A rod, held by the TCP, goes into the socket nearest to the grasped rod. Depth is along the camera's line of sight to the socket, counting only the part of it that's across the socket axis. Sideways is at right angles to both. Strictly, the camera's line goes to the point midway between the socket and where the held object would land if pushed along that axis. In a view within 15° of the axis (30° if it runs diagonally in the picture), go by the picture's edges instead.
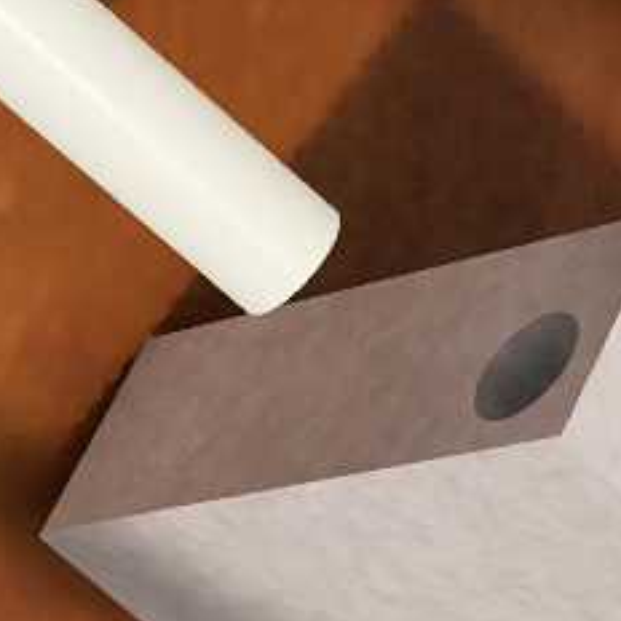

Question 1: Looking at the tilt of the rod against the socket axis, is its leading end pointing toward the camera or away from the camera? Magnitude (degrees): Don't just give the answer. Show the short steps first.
Leading end at (293, 263)
30 mm back along its center line: (105, 99)
If it were straight, that would be at (114, 99)
The difference has a component of 7.7 px away from the camera
At about 3.02 px/mm, that's 7.7 / 3.02 = 2.5 mm
Its back end leans asin(2.5 / 30) = 5° that way, so its leading end points toward the camera
So: 5° toward
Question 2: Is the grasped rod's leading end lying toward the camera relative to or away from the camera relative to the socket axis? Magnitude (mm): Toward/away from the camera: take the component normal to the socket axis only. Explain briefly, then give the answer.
Leading end at (293, 263), socket at (525, 366)
Gap along the axis ≈ 34.7 mm
Pushed straight in, it lands at (488, 440)
Its miss has a component of 23.0 px toward the camera
Scale that way ≈ 3.84 px/mm
Offset = 23.0 / 3.84 = 6.0 mm
So: 6.0 mm toward
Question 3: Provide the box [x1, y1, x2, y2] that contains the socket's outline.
[474, 312, 578, 421]
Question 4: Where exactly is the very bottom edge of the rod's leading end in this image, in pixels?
(249, 313)
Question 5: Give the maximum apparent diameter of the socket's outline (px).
137
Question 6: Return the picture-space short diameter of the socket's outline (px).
63
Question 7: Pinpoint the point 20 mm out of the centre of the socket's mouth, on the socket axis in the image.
(417, 265)
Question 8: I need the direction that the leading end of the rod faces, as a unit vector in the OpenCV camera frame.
[0.71, 0.61, 0.35]
